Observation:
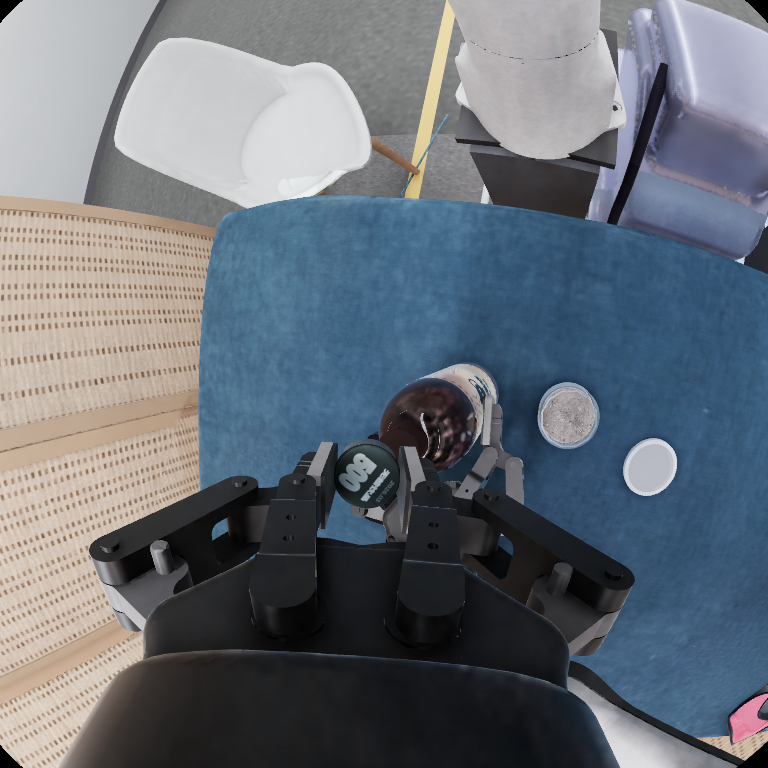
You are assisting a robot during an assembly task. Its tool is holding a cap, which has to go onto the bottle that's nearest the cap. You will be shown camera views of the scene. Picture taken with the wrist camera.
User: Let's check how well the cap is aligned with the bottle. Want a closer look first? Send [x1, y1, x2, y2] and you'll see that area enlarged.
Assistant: [330, 390, 470, 530]
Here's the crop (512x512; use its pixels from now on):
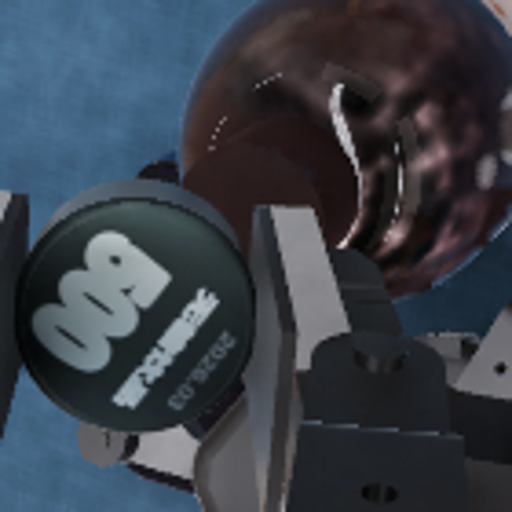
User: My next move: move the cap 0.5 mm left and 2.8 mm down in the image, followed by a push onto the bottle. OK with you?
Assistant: Not yet. Swing the cap's back end 26° left and 8° down in the image, pivoting on its leading end. Then make that move, and push it straight on.
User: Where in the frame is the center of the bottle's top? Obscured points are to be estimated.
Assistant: (248, 221)
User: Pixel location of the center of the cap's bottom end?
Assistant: (137, 289)
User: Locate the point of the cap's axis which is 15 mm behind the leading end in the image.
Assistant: (135, 319)
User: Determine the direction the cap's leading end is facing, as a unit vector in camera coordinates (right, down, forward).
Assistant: [-0.03, 0.00, 1.00]
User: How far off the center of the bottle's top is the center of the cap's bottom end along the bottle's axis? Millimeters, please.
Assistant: 37.4 mm
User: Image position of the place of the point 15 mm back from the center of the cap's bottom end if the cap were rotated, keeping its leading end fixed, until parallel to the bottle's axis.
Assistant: (77, 332)
